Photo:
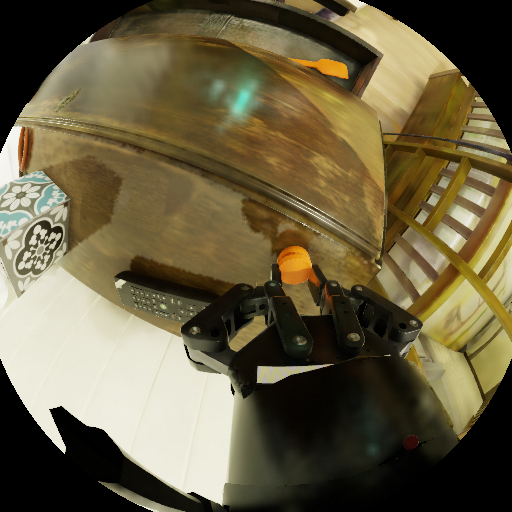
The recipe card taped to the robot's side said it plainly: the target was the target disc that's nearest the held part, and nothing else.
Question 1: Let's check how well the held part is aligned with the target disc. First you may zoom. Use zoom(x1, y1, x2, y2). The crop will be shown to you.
zoom(250, 210, 350, 310)
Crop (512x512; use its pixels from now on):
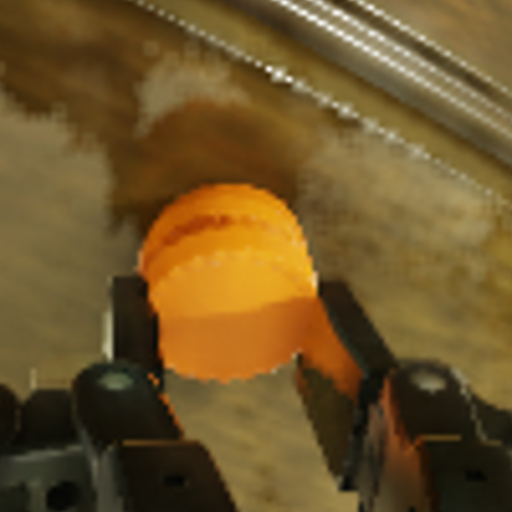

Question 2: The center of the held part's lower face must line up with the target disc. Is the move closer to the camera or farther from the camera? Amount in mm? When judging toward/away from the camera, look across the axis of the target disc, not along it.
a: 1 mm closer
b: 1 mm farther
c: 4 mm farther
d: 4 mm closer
c

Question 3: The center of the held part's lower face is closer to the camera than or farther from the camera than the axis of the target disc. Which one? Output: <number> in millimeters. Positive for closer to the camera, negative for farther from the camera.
4

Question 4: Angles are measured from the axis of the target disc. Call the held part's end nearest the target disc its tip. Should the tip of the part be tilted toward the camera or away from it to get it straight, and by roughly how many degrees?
Away from the camera, 8°

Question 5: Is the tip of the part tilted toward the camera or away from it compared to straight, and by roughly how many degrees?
Toward the camera, 8°
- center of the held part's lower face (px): [227, 293]
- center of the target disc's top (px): [223, 287]
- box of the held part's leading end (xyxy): [138, 224, 315, 355]
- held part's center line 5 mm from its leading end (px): [230, 313]
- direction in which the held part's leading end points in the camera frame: [0.05, -0.64, 0.77]
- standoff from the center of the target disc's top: 8 mm
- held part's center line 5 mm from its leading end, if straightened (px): [229, 310]
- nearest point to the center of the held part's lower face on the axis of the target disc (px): [227, 311]
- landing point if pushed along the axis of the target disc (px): [223, 270]
